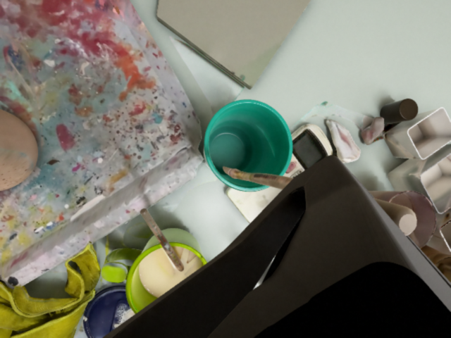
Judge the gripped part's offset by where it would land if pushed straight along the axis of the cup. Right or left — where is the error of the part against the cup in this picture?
Left
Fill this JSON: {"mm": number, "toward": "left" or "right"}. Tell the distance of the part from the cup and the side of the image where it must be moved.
{"mm": 26.2, "toward": "right"}
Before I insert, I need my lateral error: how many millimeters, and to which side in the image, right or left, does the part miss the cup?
26.2 mm, left
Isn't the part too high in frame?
No
